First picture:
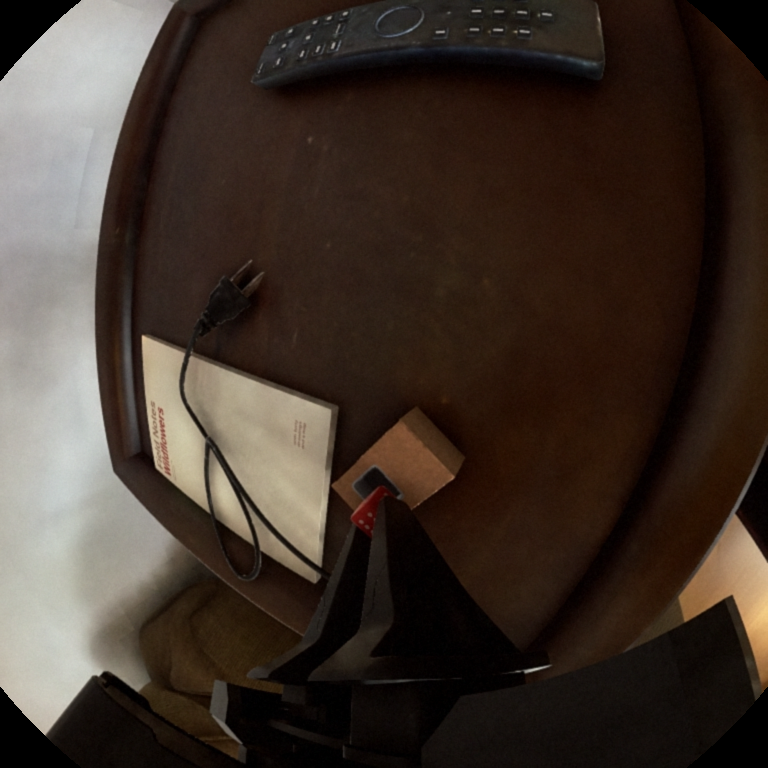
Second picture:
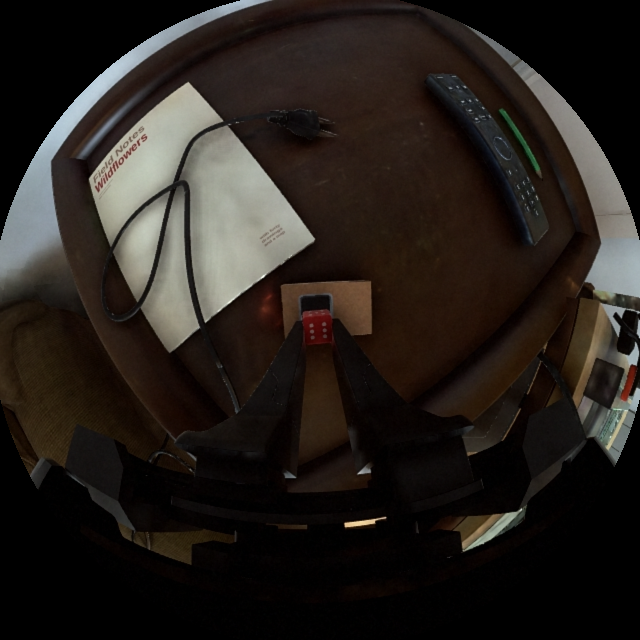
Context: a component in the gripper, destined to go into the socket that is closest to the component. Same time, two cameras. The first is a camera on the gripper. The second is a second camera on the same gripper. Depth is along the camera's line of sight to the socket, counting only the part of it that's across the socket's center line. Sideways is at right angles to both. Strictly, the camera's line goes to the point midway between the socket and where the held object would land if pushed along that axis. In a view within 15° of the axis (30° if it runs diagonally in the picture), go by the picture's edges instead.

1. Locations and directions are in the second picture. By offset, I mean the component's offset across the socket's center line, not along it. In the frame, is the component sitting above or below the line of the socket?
Below
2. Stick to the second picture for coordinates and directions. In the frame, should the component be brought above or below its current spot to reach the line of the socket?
Above
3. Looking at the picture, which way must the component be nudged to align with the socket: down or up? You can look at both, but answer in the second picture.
Up
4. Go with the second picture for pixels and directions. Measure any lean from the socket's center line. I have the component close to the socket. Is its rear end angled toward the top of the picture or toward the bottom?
Bottom
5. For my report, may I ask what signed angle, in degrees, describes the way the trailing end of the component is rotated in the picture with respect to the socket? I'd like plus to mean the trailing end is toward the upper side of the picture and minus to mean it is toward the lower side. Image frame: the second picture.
-5°
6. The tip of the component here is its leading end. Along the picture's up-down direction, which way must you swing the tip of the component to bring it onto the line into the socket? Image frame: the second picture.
Downward
